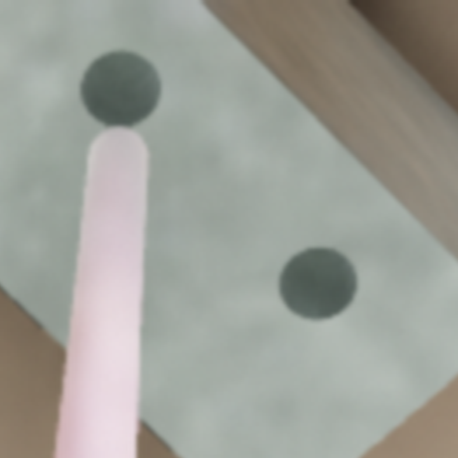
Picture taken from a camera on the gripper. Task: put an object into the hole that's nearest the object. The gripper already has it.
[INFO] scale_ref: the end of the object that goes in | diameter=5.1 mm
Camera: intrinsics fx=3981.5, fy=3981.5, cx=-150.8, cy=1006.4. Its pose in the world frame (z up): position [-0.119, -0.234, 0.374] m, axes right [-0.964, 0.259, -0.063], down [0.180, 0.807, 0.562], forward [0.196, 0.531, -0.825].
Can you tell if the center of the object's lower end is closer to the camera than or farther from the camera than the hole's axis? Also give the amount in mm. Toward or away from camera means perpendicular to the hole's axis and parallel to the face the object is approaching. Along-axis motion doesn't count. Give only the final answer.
closer, 4 mm
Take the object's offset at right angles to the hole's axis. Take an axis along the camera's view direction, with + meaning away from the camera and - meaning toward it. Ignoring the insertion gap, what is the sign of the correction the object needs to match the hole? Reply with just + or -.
+
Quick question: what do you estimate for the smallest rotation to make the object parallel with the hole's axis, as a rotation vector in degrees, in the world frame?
[1, -2, 0]
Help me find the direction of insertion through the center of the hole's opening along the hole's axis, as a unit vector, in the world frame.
[0.00, 0.00, -1.00]
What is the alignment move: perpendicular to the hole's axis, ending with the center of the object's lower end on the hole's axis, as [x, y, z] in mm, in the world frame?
[1.0, 4.4, 0.0]
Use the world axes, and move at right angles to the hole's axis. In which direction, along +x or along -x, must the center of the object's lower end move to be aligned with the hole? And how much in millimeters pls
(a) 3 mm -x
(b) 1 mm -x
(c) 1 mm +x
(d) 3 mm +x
c
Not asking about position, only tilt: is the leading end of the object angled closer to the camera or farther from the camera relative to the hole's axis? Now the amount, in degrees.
closer, 1°
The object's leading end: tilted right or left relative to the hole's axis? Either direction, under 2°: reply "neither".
neither
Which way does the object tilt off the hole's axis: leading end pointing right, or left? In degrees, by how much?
right, 1°
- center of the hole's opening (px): (120, 89)
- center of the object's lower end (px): (119, 146)
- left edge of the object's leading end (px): (91, 146)
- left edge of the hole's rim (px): (80, 89)
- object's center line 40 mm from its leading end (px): (102, 368)
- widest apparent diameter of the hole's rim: 81 px
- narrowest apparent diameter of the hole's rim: 76 px
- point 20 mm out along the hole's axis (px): (119, 178)
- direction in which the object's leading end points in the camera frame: [0.09, -0.58, 0.81]
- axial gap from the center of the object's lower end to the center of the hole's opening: 24 mm
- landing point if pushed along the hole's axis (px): (121, 39)
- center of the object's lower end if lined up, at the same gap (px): (118, 198)
